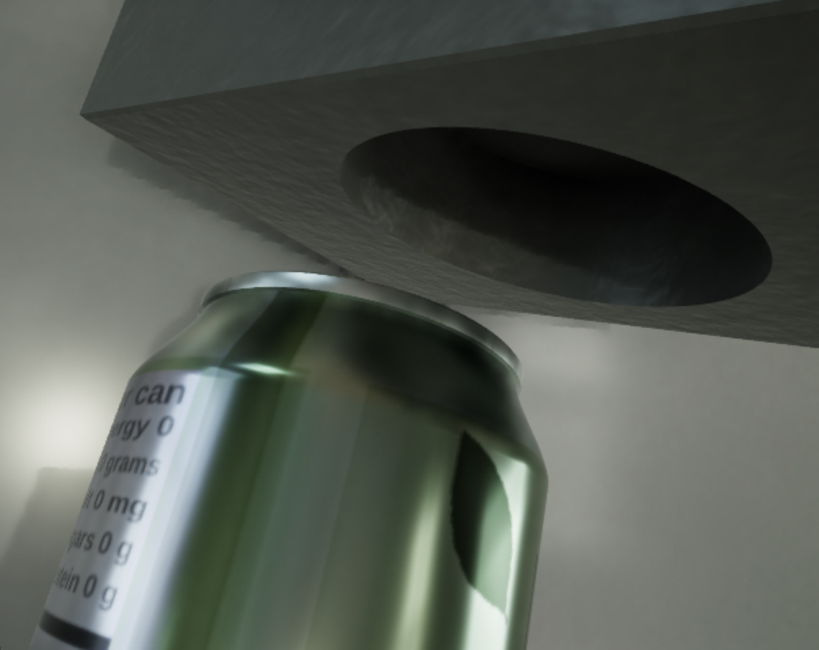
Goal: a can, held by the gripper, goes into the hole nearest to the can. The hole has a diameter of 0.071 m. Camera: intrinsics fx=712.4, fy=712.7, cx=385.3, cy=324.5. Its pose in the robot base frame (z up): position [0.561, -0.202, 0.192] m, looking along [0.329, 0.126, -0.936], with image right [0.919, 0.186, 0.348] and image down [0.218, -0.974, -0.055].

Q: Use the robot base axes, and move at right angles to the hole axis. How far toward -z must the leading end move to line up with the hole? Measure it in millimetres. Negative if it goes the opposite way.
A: -8.0
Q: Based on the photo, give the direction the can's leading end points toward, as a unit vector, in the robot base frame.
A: [0.12, 0.97, -0.22]
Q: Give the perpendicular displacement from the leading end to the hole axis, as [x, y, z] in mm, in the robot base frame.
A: [21.7, -2.4, 8.0]
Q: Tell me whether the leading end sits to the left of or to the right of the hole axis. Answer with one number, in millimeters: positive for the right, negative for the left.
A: -23.2
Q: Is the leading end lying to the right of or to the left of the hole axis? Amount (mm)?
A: 23.2 mm left
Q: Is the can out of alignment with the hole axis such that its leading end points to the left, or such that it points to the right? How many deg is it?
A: 4° left
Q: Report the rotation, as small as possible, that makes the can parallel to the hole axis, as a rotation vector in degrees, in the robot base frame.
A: [13, -1, 1]
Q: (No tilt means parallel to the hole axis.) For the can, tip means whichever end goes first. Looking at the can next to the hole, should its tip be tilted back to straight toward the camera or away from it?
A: Its tip should be tilted back toward the camera.
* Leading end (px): (361, 347)
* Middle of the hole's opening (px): (538, 235)
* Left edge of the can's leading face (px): (205, 313)
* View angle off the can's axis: 71°
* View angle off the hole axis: 71°
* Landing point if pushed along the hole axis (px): (408, 196)
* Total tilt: 13°
